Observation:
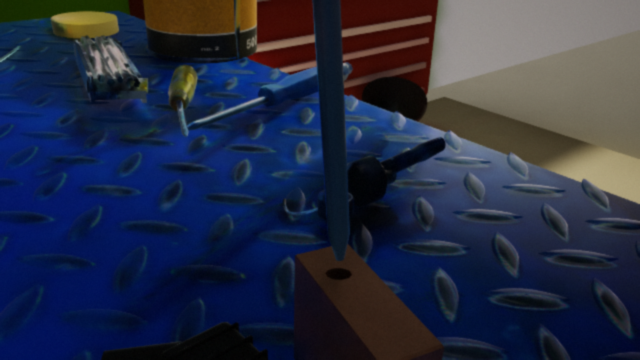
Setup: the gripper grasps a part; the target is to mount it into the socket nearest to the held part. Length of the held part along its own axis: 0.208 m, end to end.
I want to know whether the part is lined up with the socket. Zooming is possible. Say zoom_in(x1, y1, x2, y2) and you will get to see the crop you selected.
zoom_in(260, 190, 380, 310)
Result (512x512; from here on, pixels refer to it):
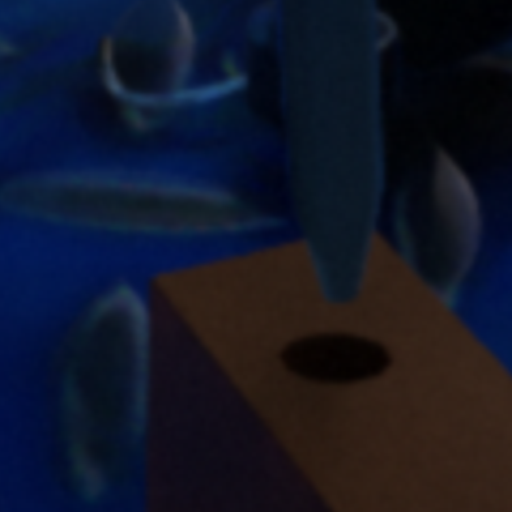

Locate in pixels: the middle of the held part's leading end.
(342, 295)

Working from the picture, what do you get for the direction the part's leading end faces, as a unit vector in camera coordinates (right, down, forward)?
[0.08, 0.86, 0.51]

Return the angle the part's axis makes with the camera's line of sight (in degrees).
52

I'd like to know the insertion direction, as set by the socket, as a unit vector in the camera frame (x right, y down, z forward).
[-0.03, 0.89, 0.45]

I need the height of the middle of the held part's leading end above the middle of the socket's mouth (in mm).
5.0

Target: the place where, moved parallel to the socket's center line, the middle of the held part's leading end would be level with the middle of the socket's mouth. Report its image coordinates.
(338, 358)

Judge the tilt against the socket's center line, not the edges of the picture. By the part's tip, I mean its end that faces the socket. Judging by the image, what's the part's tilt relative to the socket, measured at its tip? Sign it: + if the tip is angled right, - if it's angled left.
6°

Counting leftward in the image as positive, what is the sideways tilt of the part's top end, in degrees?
6°

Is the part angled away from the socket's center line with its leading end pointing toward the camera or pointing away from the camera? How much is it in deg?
4° away
